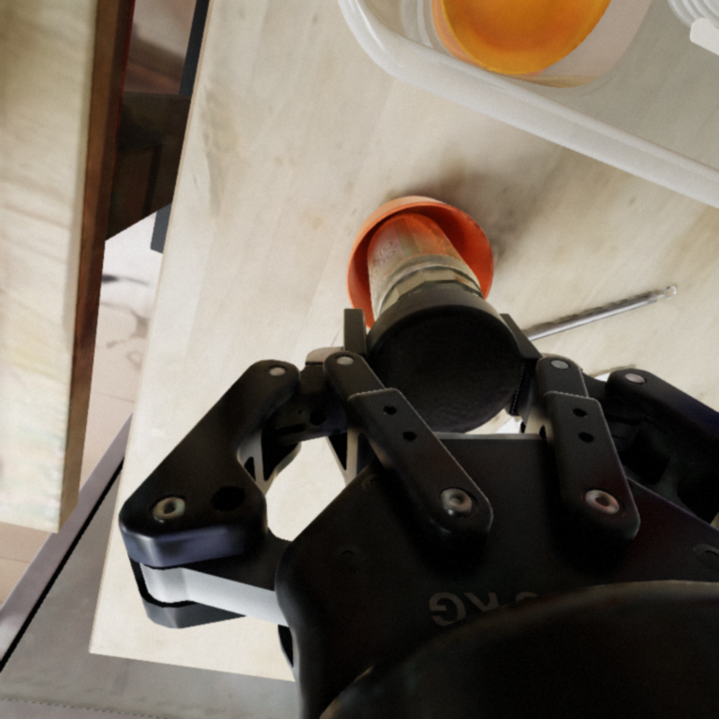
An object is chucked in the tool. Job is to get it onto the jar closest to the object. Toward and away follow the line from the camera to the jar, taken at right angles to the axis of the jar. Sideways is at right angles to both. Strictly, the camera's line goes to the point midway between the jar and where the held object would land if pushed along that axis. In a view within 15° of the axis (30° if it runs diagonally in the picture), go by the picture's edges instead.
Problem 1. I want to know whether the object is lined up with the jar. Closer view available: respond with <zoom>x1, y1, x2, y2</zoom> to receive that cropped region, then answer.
<zoom>310, 180, 540, 410</zoom>
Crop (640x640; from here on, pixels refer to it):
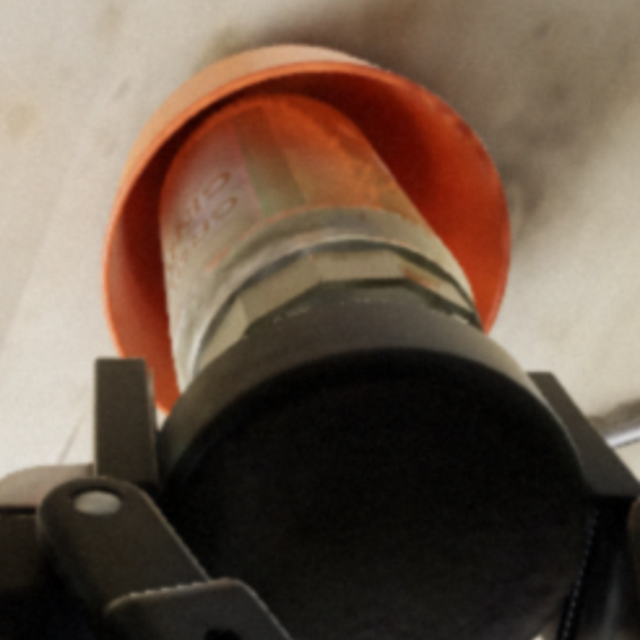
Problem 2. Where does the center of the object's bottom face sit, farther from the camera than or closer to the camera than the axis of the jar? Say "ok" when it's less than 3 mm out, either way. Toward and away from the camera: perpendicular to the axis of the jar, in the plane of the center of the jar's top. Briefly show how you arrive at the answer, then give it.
Leading end at (347, 487), jar at (355, 419)
Gap along the axis ≈ 26.9 mm
Pushed straight on, it lands at (310, 393)
Its miss has a component of 41.1 px closer to the camera
Scale that way ≈ 6.29 px/mm
Offset = 41.1 / 6.29 = 6.5 mm
Answer: Closer
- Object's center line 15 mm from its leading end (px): (371, 555)
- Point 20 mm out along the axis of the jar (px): (385, 488)
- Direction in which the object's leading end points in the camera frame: [-0.03, -0.50, 0.86]
